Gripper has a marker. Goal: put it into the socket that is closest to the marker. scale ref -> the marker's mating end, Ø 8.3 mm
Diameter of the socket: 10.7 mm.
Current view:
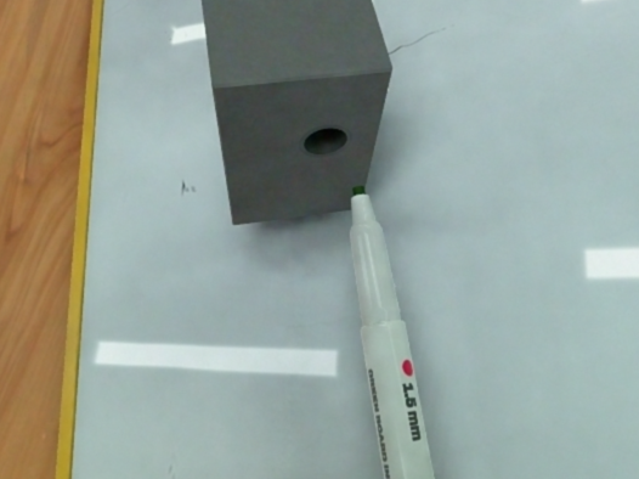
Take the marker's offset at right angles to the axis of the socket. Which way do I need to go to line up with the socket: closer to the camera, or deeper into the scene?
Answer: Closer to the camera.

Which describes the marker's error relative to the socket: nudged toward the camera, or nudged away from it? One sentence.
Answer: It's nudged away from the camera.

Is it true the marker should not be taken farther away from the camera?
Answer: Yes

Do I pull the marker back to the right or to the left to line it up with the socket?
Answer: left

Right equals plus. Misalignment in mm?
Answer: 5 mm

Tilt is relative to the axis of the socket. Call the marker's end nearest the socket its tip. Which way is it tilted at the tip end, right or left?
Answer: right

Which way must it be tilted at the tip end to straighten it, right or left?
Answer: left

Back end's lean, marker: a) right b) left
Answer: b

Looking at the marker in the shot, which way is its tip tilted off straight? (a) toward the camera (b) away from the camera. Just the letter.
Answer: a

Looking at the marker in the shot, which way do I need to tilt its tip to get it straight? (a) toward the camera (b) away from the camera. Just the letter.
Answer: b

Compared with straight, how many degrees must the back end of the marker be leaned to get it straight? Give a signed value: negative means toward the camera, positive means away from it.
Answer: -7°
